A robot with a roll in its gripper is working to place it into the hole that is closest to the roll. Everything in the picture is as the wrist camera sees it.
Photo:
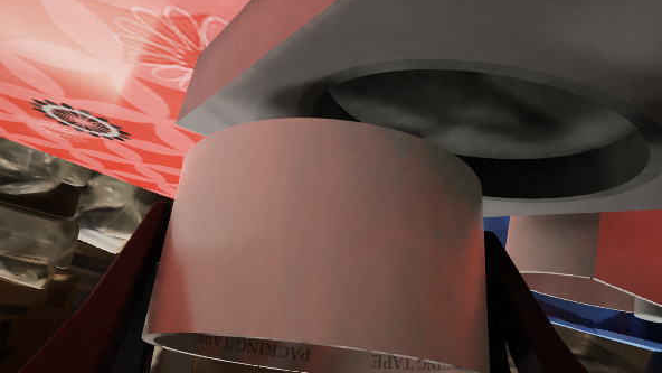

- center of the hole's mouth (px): (461, 149)
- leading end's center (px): (328, 195)
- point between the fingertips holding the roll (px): (324, 225)
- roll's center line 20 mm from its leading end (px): (321, 263)
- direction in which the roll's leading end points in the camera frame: [0.11, -0.90, 0.43]
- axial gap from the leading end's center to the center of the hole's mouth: 20 mm
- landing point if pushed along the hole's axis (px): (344, 130)
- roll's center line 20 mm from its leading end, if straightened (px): (311, 264)

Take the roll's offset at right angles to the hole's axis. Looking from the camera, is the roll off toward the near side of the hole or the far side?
Far side

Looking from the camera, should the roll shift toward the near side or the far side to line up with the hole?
Near side

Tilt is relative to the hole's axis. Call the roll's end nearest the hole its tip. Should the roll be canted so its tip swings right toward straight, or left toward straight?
Right

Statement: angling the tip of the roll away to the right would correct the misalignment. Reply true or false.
true

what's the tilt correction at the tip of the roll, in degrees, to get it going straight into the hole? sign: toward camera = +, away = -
+9°

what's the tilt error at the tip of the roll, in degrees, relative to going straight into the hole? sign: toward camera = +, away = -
-9°
